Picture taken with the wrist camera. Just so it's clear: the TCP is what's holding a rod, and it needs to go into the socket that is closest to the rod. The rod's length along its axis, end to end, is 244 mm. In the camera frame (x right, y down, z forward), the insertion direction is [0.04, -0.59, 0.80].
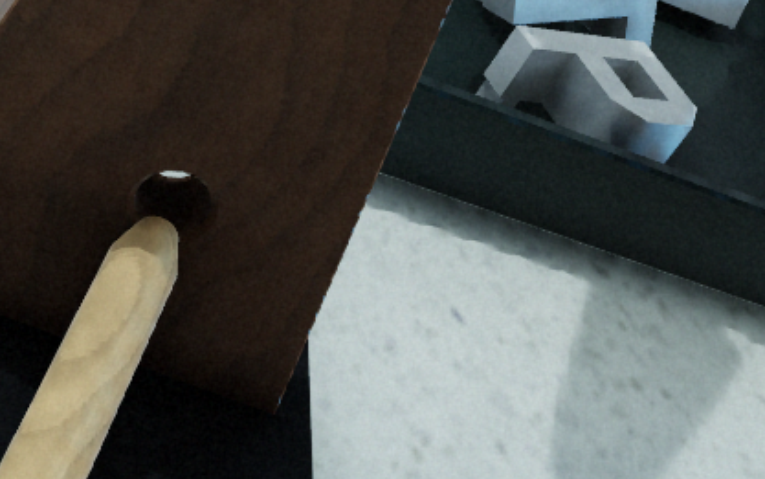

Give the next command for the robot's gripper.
Tilt the rod's back end 13° right and 3° to the far side, pivoting on its leading end. Move the rod 2 mm right and 3 mm to the near side. Then slide it straight in.
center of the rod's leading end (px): (156, 234)
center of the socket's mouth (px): (173, 206)
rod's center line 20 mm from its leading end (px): (105, 342)
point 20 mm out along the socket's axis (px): (166, 325)
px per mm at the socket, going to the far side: 7.0
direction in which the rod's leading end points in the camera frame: [0.27, -0.52, 0.81]
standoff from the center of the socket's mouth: 2 mm
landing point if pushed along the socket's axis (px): (157, 223)
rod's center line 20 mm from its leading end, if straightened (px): (148, 356)
